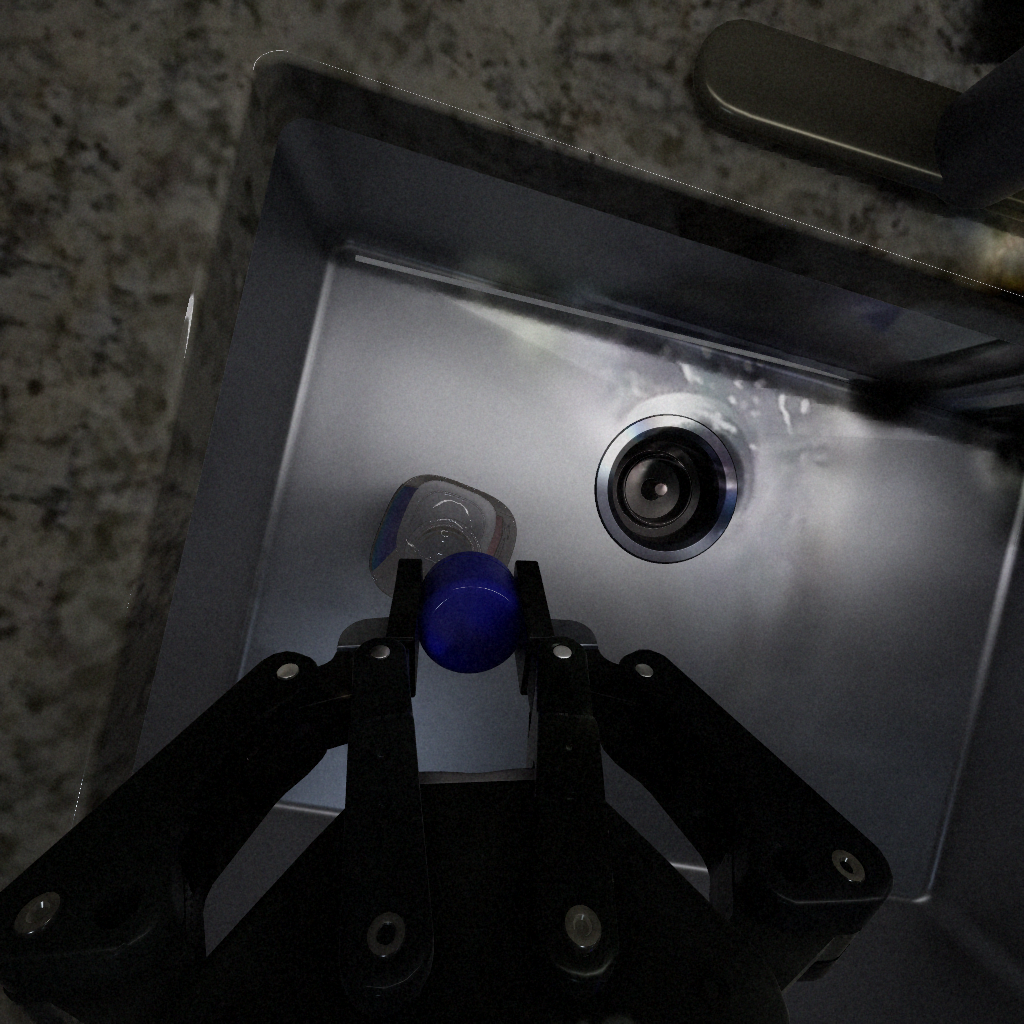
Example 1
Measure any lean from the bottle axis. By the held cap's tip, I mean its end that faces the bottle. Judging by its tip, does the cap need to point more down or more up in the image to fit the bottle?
down
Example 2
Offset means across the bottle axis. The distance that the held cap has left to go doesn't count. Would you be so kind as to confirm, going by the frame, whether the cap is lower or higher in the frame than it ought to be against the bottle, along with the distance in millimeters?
Lower, 6.5 mm
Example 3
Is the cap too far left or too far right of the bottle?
right
